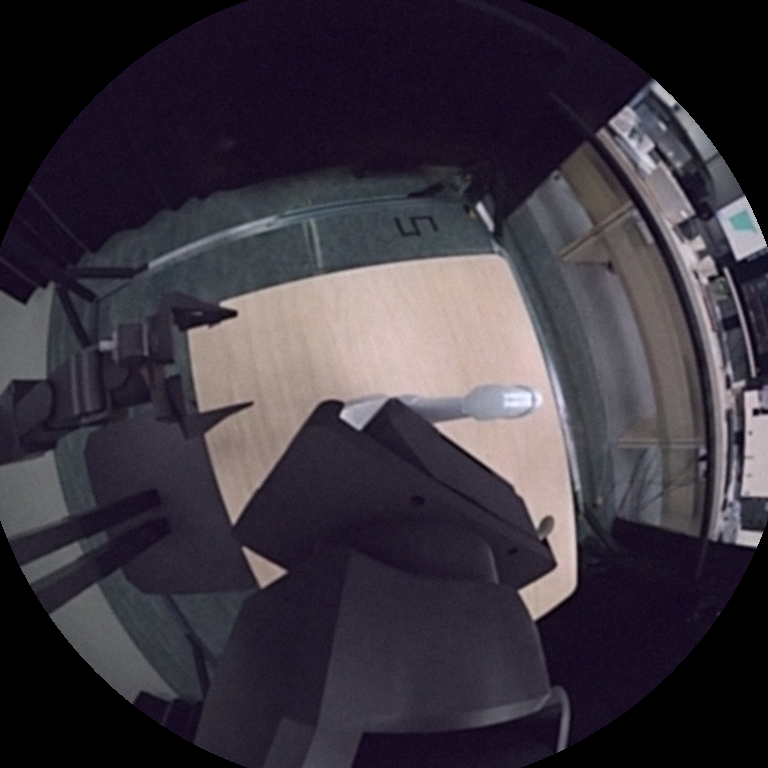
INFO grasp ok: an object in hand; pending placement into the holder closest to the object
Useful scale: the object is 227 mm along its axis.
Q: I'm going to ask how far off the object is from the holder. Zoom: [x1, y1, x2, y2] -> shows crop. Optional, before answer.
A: [310, 340, 450, 480]
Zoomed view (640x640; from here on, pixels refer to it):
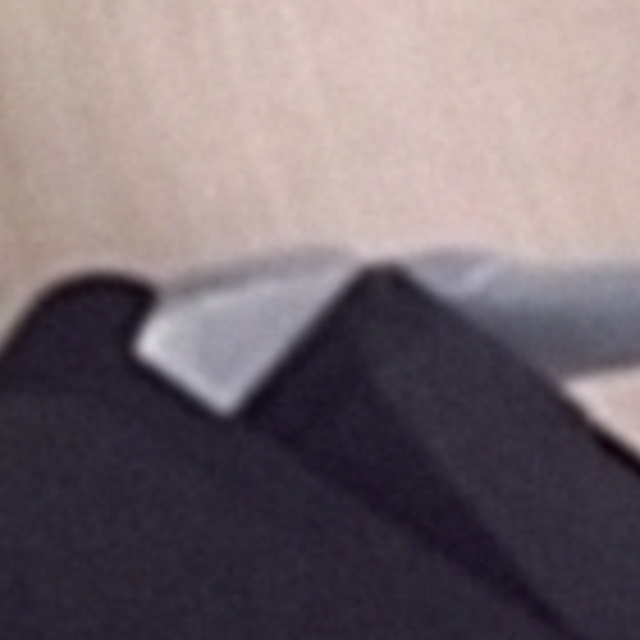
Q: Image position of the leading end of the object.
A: (245, 349)
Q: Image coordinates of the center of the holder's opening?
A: (255, 348)
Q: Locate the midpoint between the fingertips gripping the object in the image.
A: (434, 360)
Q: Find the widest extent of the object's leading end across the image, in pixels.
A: 107 px
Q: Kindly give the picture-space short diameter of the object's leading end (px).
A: 104 px
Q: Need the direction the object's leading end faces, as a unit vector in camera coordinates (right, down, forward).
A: [-0.29, 0.13, 0.95]
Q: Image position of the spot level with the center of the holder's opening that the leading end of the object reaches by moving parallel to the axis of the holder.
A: (244, 349)
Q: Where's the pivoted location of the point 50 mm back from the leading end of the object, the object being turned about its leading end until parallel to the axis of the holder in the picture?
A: (277, 344)
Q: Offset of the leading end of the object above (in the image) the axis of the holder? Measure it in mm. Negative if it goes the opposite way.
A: -0.3
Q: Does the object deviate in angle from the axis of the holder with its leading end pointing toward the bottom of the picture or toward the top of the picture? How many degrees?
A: 0°
